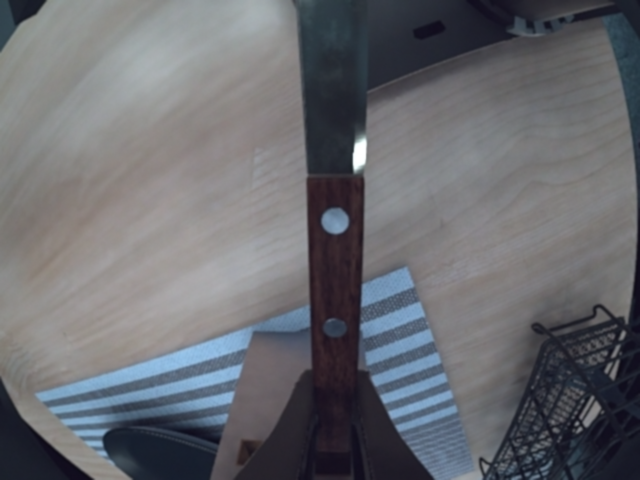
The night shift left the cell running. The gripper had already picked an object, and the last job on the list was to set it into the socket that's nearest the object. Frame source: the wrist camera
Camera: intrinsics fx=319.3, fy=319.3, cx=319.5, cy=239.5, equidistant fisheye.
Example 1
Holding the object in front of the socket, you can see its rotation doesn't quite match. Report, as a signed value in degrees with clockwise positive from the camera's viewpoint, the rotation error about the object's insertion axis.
+3 degrees

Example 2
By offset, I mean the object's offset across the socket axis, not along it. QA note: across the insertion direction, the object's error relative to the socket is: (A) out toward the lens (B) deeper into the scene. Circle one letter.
B

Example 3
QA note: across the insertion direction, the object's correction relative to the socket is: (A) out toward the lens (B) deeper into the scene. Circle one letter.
A
